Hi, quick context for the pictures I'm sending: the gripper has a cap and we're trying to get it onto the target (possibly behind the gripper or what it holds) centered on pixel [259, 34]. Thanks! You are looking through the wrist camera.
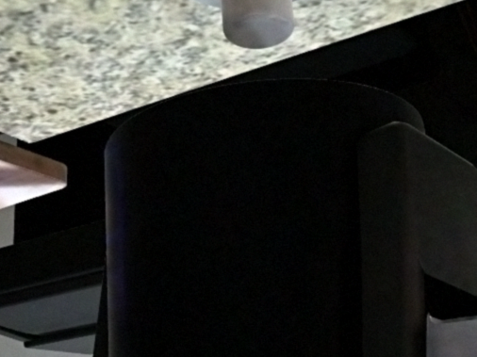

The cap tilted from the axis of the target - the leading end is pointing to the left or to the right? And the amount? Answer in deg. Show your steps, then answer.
Leading end at (265, 149)
30 mm back along its center line: (283, 334)
If it were straight, that would be at (281, 334)
The difference has a component of 1.6 px to the right
At about 6.68 px/mm, that's 1.6 / 6.68 = 0.2 mm
Its rear end leans asin(0.2 / 30) = 0° that way
Answer: 0°
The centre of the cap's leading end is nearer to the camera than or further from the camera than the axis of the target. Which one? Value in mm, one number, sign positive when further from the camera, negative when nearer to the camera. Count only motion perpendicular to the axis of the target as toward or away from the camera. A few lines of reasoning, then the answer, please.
Leading end at (265, 149), target at (259, 34)
Gap along the axis ≈ 18.6 mm
Pushed straight on, it lands at (256, 48)
Its miss has a component of 13.6 px further from the camera
Scale that way ≈ 2.93 px/mm
Offset = 13.6 / 2.93 = 4.6 mm
Answer: +4.6
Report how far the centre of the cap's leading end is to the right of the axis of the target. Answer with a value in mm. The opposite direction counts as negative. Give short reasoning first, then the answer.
Leading end at (265, 149), target at (259, 34)
Gap along the axis ≈ 18.6 mm
Pushed straight on, it lands at (256, 48)
Its miss has a component of 3.8 px to the left
Scale that way ≈ 5.94 px/mm
Offset = 3.8 / 5.94 = 0.6 mm
Answer: -0.6
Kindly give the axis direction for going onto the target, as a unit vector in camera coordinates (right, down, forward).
[-0.09, -0.93, 0.36]
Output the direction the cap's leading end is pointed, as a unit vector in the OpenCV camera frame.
[-0.10, -0.93, 0.35]
